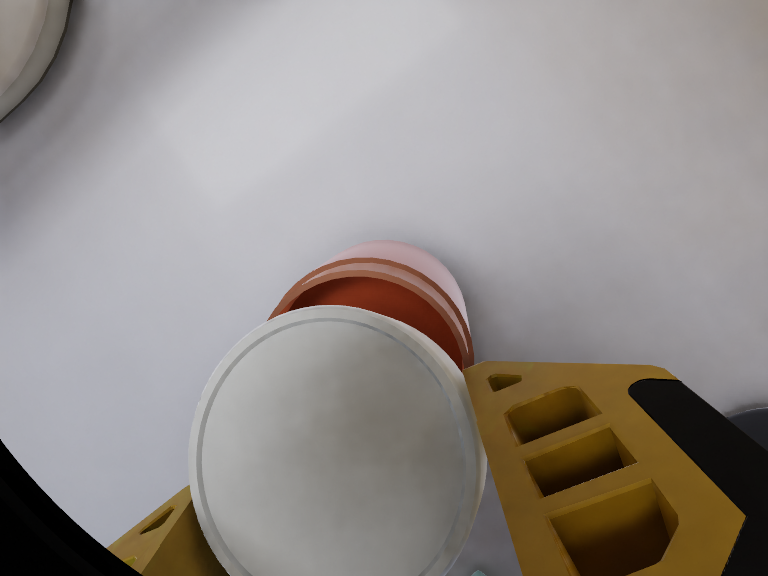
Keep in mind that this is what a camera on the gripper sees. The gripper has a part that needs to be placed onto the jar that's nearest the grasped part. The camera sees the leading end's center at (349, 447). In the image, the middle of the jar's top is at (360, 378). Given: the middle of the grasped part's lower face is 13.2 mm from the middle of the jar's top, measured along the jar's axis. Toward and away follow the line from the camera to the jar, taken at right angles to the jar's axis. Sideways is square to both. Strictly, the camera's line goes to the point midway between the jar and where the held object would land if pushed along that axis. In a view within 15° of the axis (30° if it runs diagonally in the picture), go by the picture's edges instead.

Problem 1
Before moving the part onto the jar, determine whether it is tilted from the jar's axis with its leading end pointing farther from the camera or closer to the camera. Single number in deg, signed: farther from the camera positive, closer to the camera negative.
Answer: 14
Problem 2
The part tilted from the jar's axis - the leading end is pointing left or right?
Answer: right
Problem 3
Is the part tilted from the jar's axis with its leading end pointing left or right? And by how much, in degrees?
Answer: 15 degrees right
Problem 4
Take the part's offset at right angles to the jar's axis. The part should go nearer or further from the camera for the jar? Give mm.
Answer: Nearer, 9.2 mm.
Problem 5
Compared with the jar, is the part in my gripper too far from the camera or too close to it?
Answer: It's too far from the camera.
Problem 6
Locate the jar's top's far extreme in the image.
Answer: (324, 471)
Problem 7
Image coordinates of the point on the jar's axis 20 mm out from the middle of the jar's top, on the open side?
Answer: (344, 416)
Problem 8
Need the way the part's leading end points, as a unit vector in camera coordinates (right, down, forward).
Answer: [0.25, 0.13, 0.96]
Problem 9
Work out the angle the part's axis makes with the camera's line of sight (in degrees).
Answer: 20
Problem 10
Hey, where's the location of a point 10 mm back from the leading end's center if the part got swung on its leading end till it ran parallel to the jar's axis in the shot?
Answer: (340, 473)
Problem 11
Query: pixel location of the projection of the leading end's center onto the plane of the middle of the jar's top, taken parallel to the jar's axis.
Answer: (359, 419)
